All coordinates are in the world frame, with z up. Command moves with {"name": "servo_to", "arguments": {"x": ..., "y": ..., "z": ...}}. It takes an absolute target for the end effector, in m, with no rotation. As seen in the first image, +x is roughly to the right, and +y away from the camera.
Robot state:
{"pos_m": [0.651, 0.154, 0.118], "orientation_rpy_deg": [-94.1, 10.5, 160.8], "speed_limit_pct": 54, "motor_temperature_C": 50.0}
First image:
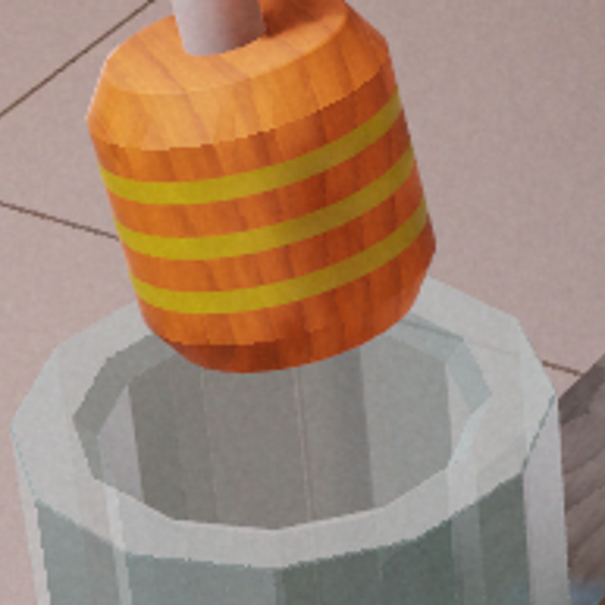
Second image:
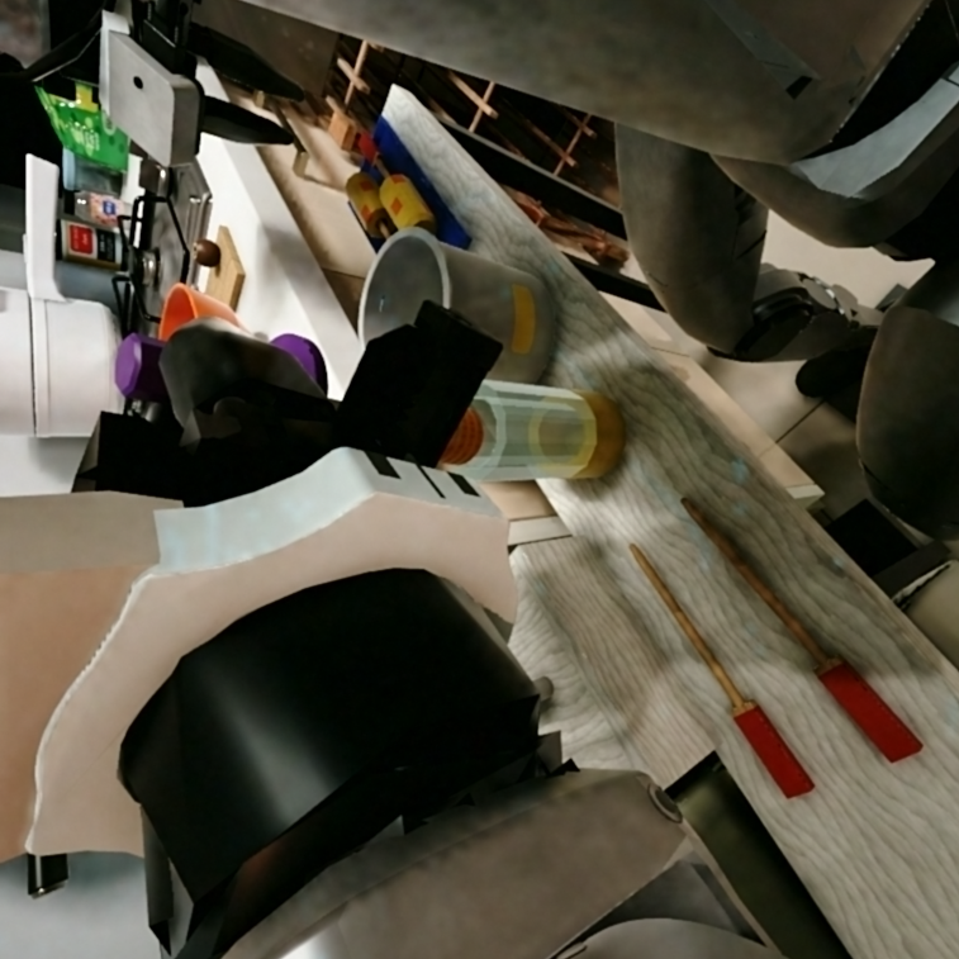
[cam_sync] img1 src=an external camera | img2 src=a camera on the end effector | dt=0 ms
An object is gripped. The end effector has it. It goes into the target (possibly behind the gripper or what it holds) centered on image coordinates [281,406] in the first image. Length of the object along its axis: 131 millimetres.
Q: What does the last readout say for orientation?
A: [-94.1, 10.5, 160.8]
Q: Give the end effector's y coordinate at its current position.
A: 0.154 m
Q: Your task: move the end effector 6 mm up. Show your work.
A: Now at [0.651, 0.154, 0.118]
Move by [0.000, 0.000, 0.006]
x: 0.651 + 0.000 = 0.651
y: 0.154 + 0.000 = 0.154
z: 0.118 + 0.006 = 0.124
Answer: {"name": "servo_to", "arguments": {"x": 0.651, "y": 0.154, "z": 0.124}}
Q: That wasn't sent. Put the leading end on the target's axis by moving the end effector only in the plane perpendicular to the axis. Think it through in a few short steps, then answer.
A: Now at [0.651, 0.154, 0.118]
Move by [-0.002, -0.004, 0.000]
x: 0.651 - 0.002 = 0.649
y: 0.154 - 0.004 = 0.150
z: 0.118 + 0.000 = 0.118
Answer: {"name": "servo_to", "arguments": {"x": 0.649, "y": 0.150, "z": 0.118}}
